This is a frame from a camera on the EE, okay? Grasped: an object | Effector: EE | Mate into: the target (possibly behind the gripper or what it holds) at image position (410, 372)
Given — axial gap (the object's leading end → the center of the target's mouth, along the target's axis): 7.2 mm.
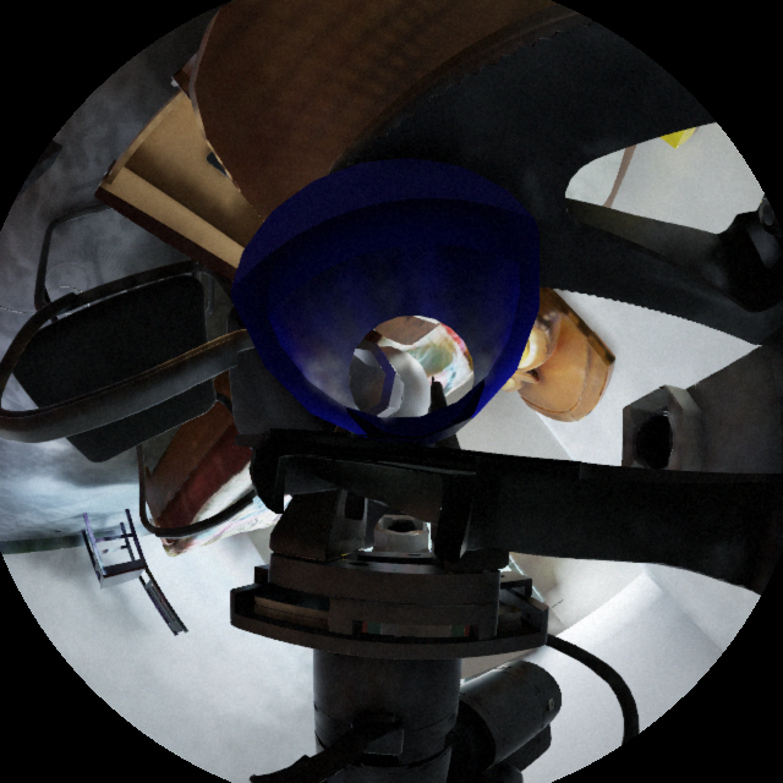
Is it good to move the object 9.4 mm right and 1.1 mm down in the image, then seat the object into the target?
Not yet. Swing the object's tail end 9 degrees down in the image, pivoting on its leading end. Then make that move, and push it straight in.
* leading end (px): x=349, y=381
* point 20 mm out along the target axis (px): x=416, y=402
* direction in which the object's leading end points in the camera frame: [-0.12, -0.07, -0.99]
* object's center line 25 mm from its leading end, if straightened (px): x=377, y=408
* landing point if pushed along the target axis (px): x=335, y=367
